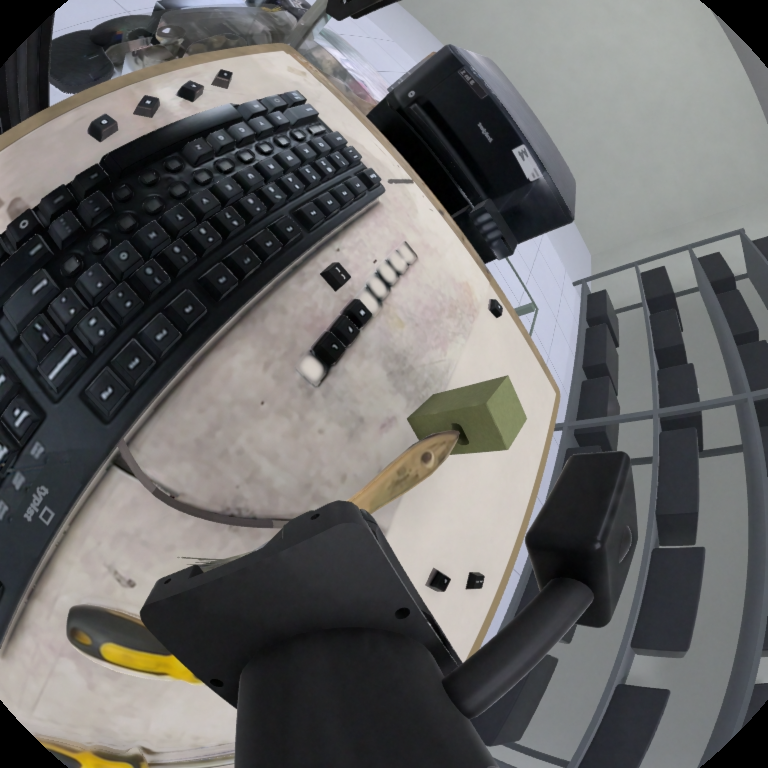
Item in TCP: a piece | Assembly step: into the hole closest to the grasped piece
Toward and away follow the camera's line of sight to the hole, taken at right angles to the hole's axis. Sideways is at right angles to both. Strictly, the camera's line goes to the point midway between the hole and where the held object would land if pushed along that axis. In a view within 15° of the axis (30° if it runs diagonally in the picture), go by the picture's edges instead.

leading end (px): [457, 432]
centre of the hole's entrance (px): [458, 434]
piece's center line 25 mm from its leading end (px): [432, 452]
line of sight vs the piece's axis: 53 deg
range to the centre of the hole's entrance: 23.6 cm
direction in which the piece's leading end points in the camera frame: [0.74, -0.43, 0.52]
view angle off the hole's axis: 48 deg
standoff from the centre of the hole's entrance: 2.1 mm
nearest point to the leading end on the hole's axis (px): [457, 436]
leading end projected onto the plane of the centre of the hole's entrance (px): [458, 430]
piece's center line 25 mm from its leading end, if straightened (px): [437, 454]
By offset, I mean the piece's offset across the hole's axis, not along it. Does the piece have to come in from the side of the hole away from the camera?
No
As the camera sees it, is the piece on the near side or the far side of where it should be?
the near side
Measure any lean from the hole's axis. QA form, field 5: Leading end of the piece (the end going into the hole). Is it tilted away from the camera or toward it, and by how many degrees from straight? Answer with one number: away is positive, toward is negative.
-4°
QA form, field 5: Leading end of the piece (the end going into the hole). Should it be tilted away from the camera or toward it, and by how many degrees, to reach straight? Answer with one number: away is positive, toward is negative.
4°
